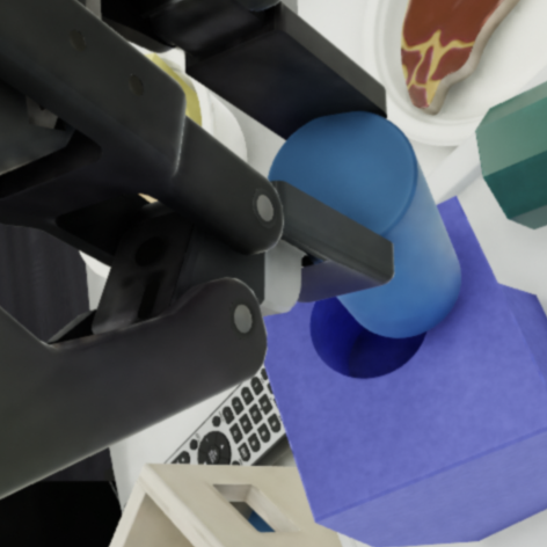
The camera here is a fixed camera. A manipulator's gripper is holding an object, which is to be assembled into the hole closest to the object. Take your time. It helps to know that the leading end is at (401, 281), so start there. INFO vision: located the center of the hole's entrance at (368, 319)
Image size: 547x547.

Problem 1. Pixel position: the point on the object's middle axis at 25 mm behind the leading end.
(380, 245)
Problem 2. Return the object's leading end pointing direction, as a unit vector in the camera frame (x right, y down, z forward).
[0.34, 0.28, 0.90]
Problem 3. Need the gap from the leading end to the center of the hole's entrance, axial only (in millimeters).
2
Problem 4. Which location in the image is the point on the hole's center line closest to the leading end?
(366, 317)
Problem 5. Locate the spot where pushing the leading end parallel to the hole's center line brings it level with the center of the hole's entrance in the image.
(403, 284)
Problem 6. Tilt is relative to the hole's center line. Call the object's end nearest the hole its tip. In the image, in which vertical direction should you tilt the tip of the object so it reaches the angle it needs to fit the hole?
Down
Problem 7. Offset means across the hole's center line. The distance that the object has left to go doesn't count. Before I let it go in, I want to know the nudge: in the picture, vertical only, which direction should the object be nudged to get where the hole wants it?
Down
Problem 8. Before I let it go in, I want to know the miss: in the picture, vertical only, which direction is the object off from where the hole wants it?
Up
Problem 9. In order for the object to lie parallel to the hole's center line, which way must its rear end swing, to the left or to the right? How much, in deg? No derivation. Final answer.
2 degrees left
